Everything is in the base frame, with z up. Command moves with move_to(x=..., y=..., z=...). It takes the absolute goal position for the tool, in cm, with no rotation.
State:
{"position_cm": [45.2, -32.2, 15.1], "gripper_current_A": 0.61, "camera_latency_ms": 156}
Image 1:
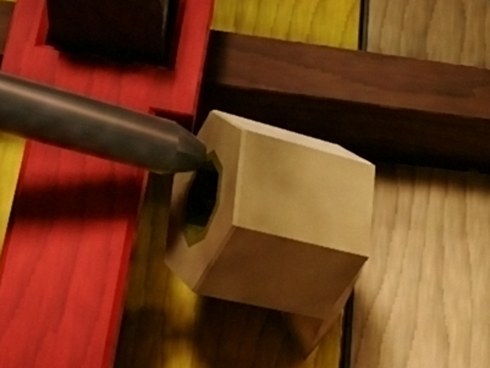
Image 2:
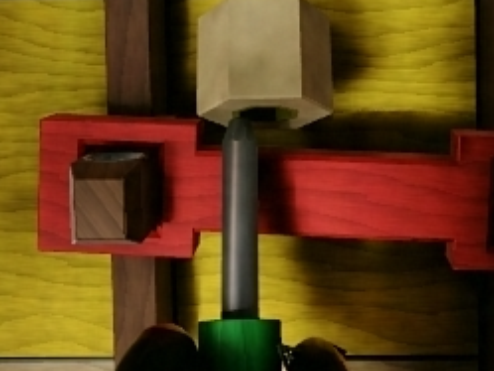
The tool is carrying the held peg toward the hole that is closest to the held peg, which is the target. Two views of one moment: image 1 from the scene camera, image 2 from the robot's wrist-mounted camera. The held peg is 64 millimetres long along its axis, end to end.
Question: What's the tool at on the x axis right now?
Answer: 45.2 cm
